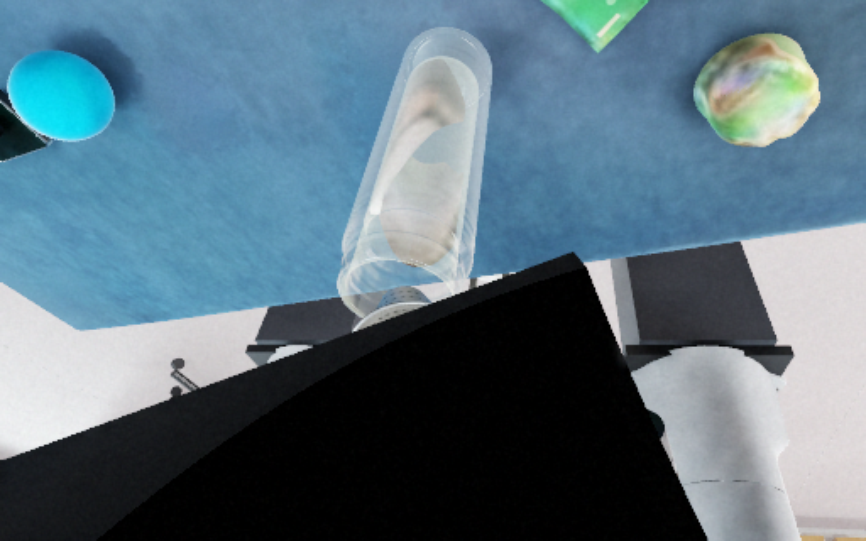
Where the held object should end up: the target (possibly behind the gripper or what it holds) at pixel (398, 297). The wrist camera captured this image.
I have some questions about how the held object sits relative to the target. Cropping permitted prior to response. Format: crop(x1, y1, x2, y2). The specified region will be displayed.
crop(310, 170, 530, 390)
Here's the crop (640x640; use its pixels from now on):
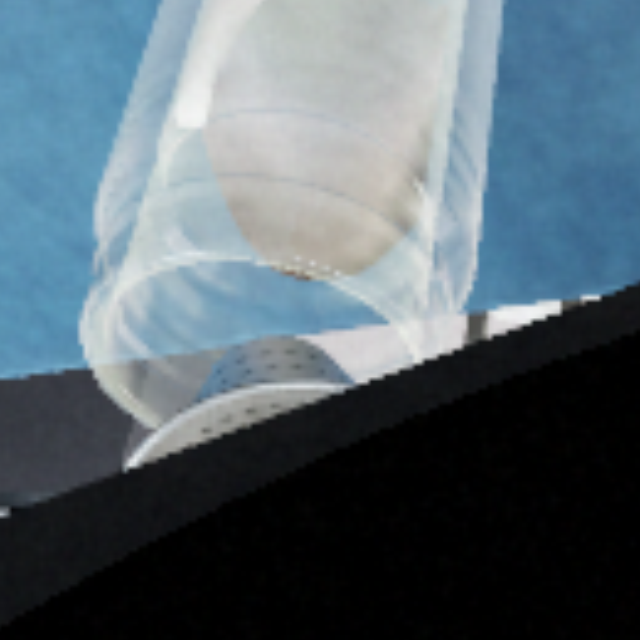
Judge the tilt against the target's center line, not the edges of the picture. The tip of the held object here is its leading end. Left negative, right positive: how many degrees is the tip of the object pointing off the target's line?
-11°
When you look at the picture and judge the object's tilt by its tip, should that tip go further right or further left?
The tip should go further right.
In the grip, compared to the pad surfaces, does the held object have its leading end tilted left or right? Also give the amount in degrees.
Can't tell exactly from this view: somewhere between 17° left and 17° right. I'd look again from closer, or from another side.
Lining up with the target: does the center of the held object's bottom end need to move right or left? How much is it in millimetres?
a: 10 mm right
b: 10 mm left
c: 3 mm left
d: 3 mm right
c
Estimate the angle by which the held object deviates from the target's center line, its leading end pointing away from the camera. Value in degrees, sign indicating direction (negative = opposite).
17
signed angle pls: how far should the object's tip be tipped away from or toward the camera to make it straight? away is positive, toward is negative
-17°
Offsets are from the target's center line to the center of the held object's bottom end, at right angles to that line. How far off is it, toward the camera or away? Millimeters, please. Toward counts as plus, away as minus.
+5 mm
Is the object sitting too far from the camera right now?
No
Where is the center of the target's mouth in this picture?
[258, 370]
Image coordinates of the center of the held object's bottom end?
[274, 389]
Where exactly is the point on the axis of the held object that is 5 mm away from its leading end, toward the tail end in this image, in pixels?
[276, 410]
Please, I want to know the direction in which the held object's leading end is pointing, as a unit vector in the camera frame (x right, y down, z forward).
[-0.12, -0.58, 0.81]
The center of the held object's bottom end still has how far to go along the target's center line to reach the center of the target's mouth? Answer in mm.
6 mm
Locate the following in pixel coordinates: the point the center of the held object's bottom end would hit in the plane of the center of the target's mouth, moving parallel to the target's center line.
[280, 356]
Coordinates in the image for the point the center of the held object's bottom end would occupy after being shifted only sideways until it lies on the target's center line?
[251, 402]
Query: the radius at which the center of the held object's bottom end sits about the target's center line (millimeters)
5
